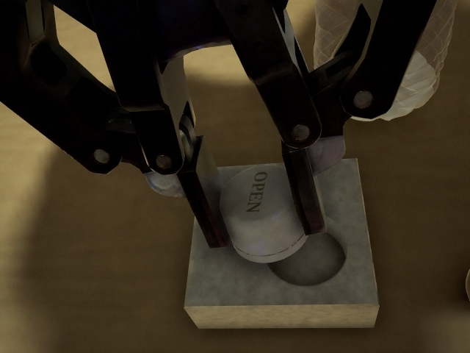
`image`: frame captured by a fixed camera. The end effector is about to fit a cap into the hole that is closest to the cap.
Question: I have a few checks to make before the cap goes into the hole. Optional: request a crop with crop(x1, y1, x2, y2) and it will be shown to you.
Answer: crop(160, 83, 430, 353)
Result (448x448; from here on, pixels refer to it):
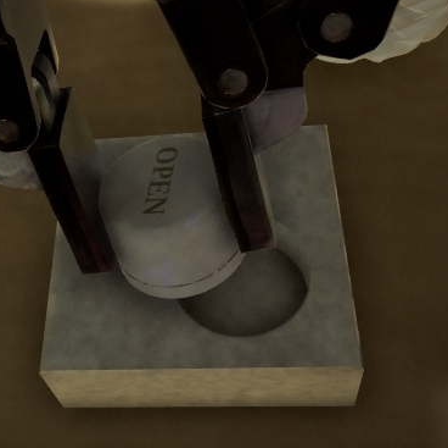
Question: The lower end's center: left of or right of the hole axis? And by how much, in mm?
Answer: left, 12 mm
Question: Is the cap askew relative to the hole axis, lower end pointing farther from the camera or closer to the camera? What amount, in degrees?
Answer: closer, 12°
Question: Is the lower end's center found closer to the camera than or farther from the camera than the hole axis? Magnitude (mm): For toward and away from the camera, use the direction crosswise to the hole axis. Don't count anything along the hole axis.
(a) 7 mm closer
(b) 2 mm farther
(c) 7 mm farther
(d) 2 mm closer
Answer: c
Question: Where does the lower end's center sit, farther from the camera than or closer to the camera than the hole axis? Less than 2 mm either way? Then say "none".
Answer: farther
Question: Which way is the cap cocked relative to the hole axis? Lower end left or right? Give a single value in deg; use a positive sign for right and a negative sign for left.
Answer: 7
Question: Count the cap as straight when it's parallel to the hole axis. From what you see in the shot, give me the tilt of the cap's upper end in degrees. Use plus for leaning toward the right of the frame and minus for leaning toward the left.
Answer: -7°
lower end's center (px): [183, 243]
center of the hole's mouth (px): [239, 271]
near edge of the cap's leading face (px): [186, 297]
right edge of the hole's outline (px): [309, 262]
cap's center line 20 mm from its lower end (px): [161, 184]
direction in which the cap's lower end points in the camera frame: [0.28, 0.72, 0.63]
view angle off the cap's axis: 43°
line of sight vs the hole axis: 27°
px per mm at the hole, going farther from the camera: 3.9
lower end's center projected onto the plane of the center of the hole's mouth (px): [184, 252]
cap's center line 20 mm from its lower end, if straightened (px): [174, 196]
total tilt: 14°
